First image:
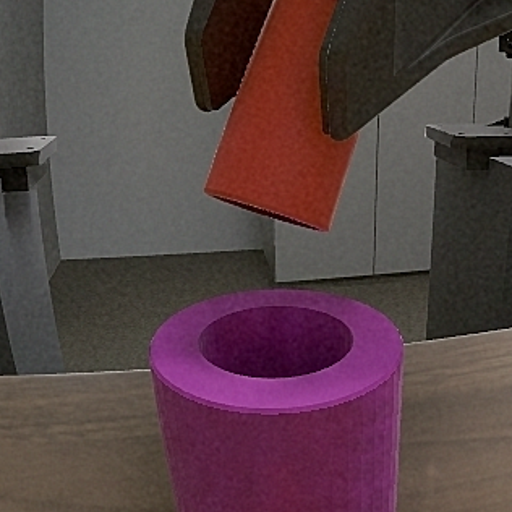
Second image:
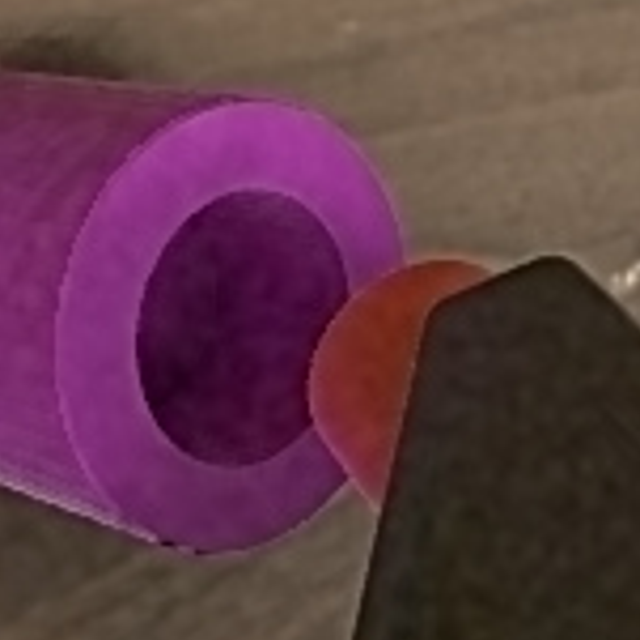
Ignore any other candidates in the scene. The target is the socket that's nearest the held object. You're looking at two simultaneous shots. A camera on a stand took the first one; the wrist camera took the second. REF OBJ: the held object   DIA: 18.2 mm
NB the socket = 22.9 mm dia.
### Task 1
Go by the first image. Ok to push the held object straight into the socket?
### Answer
Not yet. Tilt the held object's rear end 19° to the left and 19° nearer to the camera, pivoting on its leading end. Then guide it straight in.
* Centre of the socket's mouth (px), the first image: (275, 338)
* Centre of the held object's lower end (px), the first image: (265, 213)
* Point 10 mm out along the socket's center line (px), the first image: (273, 274)
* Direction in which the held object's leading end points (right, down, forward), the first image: [-0.28, 0.95, -0.14]
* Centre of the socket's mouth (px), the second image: (247, 329)
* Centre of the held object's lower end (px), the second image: (417, 364)
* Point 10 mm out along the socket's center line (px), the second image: (329, 348)
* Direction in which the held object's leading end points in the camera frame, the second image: [-0.49, -0.44, 0.75]
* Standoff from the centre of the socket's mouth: 19.0 mm
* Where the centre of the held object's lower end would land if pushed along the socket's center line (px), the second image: (255, 327)
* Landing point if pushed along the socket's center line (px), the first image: (270, 338)
